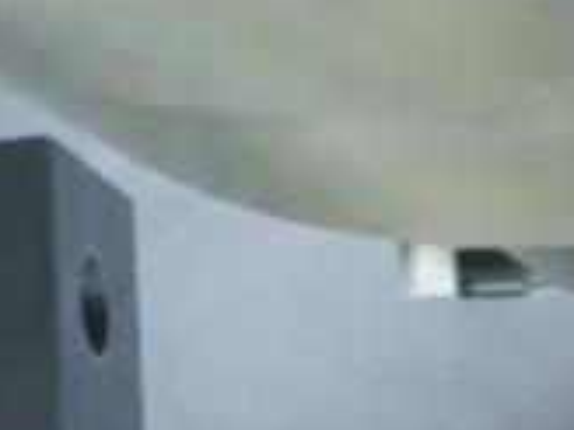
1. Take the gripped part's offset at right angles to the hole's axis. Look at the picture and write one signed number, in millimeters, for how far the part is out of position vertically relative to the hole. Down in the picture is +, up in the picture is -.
-1.2 mm

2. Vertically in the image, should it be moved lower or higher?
Lower

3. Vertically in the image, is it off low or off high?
High

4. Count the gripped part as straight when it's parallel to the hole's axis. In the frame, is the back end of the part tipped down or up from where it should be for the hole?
down

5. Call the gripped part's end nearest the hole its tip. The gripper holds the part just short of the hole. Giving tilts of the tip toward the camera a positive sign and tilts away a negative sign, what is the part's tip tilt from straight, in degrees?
+5°

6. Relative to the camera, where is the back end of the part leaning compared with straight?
Away from the camera

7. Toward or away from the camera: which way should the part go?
Away from the camera

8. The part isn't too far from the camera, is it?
No, it isn't.

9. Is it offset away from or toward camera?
Toward
